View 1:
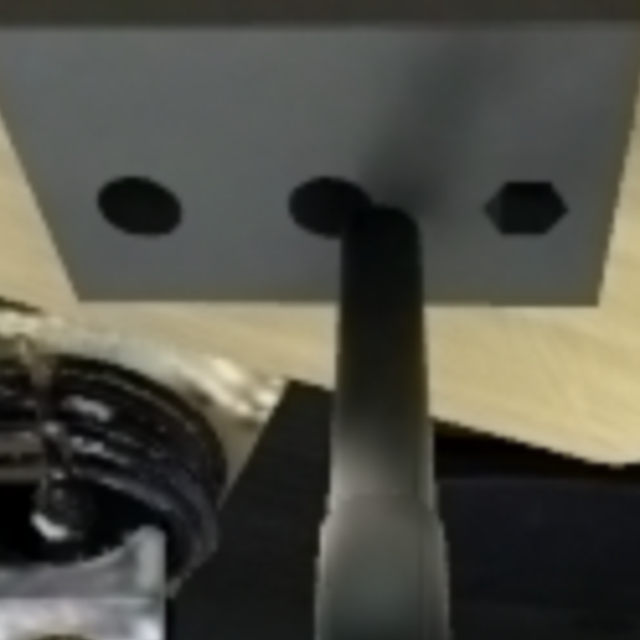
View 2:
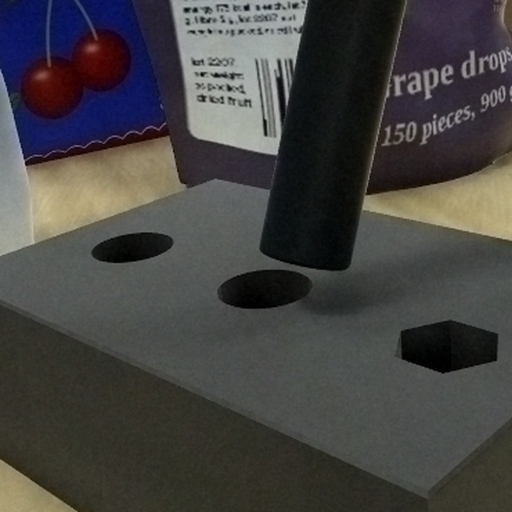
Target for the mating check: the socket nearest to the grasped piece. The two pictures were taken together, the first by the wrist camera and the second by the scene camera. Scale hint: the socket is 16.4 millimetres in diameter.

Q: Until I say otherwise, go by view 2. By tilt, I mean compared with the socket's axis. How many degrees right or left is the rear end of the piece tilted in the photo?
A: 16° right.
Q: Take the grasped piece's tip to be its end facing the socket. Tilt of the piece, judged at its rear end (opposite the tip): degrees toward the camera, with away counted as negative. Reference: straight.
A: -12°
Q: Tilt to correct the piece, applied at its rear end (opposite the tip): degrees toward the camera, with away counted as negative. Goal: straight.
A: 12°
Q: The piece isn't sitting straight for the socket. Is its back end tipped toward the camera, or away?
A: Away
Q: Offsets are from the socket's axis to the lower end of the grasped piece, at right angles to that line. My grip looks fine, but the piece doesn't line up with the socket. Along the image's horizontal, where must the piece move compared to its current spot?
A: To the left of it.
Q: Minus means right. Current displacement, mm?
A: -7 mm
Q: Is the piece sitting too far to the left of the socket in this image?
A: No
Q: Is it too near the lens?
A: Yes
